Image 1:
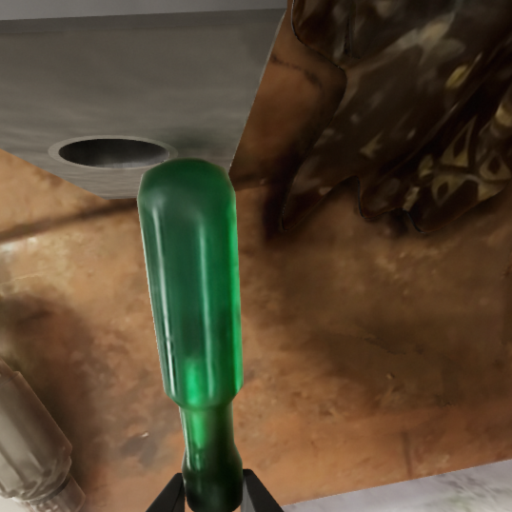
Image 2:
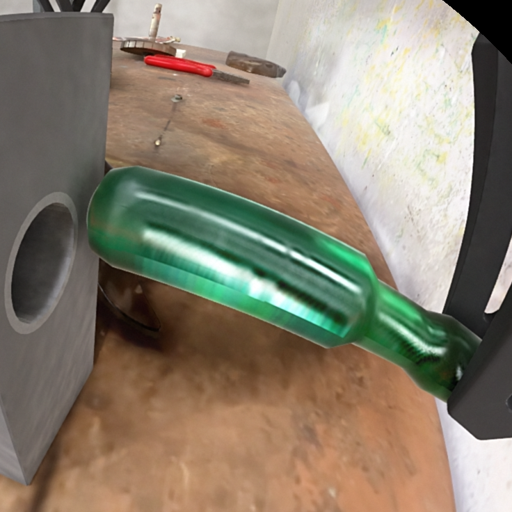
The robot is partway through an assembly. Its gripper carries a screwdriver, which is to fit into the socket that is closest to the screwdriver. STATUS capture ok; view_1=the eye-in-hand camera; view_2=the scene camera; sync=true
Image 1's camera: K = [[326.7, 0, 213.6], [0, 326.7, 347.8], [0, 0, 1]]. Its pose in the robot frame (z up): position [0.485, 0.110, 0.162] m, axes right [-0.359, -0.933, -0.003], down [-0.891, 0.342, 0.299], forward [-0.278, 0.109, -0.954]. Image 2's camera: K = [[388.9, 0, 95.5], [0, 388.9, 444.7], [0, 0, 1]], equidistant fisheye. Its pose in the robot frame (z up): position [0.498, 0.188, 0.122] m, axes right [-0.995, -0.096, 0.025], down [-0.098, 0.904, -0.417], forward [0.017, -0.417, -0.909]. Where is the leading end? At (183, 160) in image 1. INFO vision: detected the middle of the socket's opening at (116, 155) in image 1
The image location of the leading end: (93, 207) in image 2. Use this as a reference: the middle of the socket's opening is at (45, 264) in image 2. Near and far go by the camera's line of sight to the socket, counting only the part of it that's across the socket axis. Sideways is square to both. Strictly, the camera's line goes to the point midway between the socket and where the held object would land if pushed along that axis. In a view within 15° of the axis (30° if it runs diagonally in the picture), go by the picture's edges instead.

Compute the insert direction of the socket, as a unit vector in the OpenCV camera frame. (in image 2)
[-0.92, -0.37, 0.15]

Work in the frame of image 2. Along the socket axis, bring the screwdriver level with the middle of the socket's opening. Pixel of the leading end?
(80, 204)

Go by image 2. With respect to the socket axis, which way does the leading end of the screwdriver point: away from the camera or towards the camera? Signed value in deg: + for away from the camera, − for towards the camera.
-1

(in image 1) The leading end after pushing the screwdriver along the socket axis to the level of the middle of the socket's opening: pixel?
(182, 145)

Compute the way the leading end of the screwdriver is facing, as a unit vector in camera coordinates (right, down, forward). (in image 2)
[-0.92, -0.36, 0.13]

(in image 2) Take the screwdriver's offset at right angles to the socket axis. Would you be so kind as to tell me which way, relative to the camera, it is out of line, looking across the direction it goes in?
Away from the camera

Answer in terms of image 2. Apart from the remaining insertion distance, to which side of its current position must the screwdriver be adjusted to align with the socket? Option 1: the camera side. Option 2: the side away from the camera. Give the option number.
1

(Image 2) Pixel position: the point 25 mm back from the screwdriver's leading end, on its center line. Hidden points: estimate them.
(205, 239)

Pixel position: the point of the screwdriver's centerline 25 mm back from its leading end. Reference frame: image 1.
(192, 269)

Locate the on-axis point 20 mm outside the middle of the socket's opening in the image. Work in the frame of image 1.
(126, 240)

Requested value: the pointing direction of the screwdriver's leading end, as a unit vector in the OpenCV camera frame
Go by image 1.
[-0.07, -0.95, -0.31]

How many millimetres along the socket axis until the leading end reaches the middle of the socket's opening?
3.1 mm

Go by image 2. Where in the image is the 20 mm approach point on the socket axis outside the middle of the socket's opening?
(139, 291)

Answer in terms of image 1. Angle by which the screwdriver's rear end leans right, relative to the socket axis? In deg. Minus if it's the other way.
1

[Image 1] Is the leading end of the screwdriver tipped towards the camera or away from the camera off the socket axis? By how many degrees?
1° towards
